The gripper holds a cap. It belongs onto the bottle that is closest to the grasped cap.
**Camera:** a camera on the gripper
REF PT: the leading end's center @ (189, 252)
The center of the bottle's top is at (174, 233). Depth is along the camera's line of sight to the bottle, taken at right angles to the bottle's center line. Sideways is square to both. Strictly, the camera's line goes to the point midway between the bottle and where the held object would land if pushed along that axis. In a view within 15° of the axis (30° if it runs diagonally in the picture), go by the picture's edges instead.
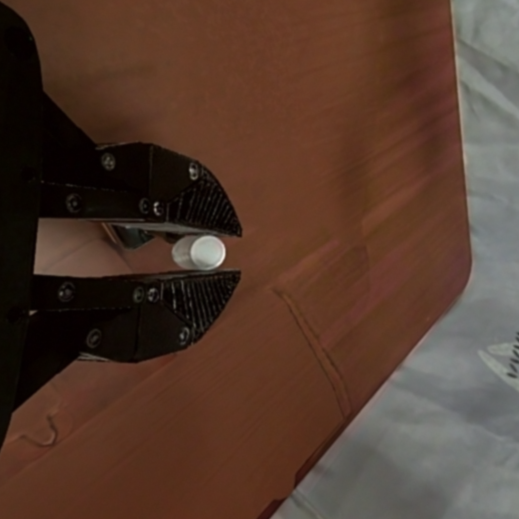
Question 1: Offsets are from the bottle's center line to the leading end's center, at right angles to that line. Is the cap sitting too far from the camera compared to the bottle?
Yes
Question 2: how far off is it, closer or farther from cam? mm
farther, 4.3 mm
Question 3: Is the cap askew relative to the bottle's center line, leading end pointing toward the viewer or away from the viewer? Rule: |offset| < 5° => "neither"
away
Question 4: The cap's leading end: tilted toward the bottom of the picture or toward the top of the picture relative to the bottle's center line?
down
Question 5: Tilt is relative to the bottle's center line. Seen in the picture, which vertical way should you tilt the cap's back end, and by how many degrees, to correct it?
Down, 7°
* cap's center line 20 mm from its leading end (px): (201, 252)
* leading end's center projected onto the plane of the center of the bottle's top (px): (175, 245)
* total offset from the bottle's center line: 7.0 mm
